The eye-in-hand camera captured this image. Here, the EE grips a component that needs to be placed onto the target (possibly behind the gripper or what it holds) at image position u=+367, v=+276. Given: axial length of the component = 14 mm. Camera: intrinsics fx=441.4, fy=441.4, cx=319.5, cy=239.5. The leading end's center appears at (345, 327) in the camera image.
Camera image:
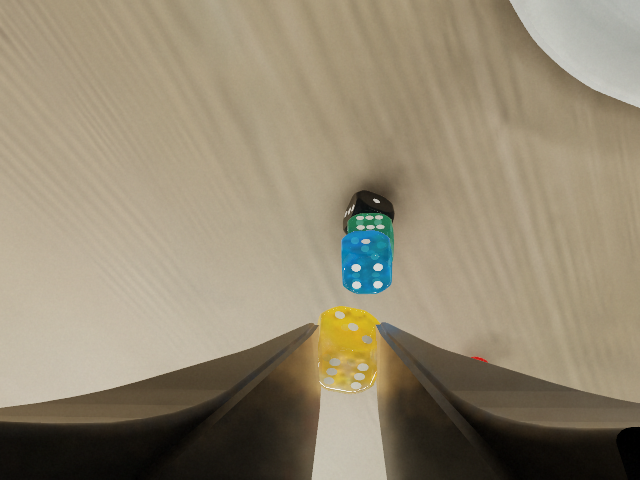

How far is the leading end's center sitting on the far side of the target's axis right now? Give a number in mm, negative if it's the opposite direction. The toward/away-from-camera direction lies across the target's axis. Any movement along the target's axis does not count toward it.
-0.8
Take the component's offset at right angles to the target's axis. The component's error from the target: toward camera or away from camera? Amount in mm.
Toward camera, 0.8 mm.
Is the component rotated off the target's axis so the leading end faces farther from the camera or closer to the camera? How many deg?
1° closer
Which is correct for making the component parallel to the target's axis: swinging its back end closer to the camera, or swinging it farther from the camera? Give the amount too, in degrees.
1° closer
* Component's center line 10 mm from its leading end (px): (345, 359)
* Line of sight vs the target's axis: 37°
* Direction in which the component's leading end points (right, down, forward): [0.05, -0.54, 0.84]
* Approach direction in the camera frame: [0.04, -0.53, 0.85]
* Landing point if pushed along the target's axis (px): (345, 275)
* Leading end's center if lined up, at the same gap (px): (371, 328)
